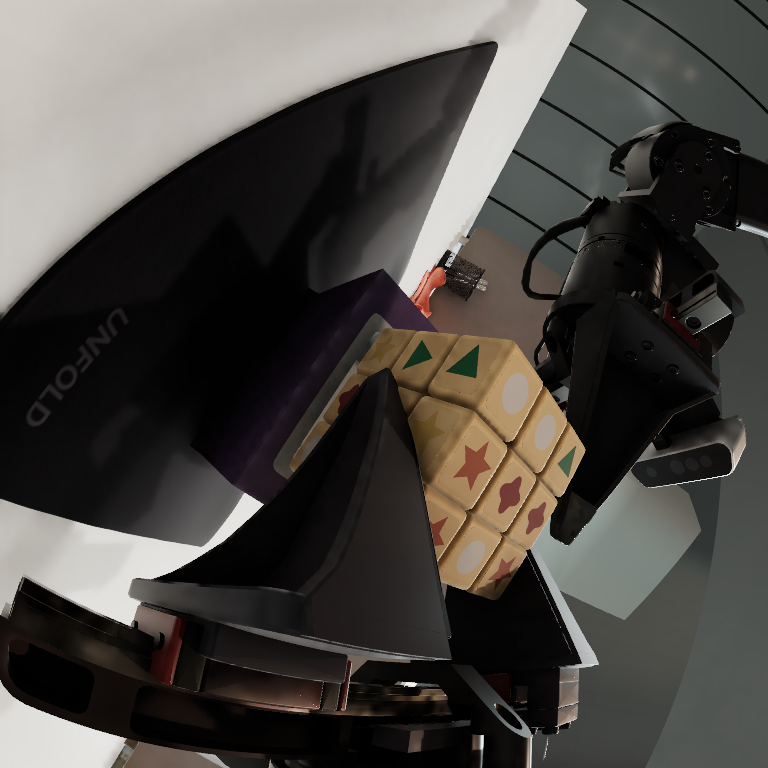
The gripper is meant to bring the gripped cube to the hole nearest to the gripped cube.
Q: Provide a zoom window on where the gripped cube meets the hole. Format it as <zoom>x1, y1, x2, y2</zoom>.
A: <zoom>190, 240, 630, 680</zoom>
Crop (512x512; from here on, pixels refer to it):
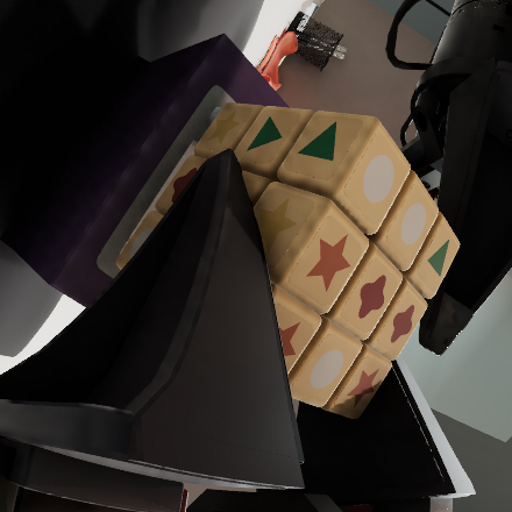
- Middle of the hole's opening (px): (230, 229)
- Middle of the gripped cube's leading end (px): (233, 227)
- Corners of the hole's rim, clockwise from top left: (218, 103), (315, 205), (242, 341), (115, 258)
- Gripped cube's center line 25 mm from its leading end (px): (282, 252)
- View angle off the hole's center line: 38°
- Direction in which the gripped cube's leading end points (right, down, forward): [-0.52, -0.17, 0.84]
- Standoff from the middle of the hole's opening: 7.1 mm
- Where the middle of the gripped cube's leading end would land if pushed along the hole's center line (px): (219, 225)
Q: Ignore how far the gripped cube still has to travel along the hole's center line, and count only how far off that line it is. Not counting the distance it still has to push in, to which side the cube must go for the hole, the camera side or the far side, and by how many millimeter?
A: To the far side, 4.8 mm.
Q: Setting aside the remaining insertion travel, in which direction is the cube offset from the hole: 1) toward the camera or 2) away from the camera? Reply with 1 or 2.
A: 1
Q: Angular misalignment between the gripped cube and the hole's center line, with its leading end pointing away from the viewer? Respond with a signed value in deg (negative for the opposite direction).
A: 2
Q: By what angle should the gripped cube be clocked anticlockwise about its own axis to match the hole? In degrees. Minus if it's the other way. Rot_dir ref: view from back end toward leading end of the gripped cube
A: -3
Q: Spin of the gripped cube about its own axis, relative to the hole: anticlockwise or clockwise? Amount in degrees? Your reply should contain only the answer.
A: 3° anticlockwise
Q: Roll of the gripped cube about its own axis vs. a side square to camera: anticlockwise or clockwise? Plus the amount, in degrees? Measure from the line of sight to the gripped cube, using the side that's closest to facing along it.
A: 8° clockwise
